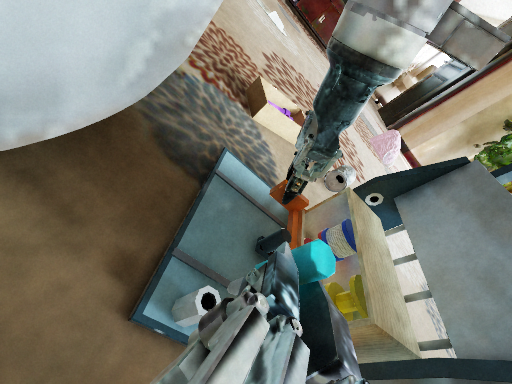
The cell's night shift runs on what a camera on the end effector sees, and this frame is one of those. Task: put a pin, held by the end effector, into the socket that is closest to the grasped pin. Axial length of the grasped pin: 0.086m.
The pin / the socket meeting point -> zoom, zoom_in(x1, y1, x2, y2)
zoom_in(160, 250, 260, 350)
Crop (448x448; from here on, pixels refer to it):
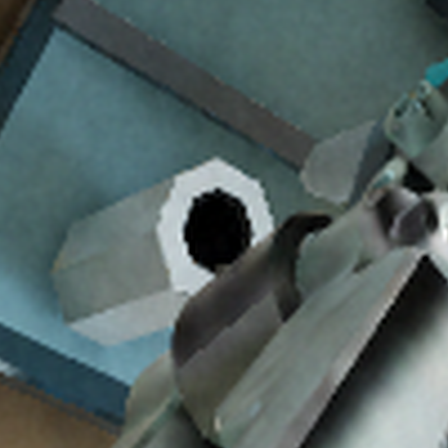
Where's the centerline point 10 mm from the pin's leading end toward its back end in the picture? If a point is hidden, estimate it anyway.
[348, 164]
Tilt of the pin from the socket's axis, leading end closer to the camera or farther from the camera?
Farther
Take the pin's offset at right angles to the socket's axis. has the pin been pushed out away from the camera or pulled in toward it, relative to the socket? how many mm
pushed out away from the camera, 3.0 mm
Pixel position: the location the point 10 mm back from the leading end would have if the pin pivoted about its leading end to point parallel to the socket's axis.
[355, 160]
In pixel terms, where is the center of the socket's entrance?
[218, 231]
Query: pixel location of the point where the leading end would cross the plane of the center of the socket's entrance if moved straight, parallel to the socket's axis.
[228, 211]
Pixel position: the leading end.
[315, 176]
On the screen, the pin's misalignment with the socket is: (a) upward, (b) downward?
(a) upward
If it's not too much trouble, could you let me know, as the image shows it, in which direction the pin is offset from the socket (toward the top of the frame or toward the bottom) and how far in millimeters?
Toward the top of the frame, 2.3 mm
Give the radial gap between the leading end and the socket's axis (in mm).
3.8
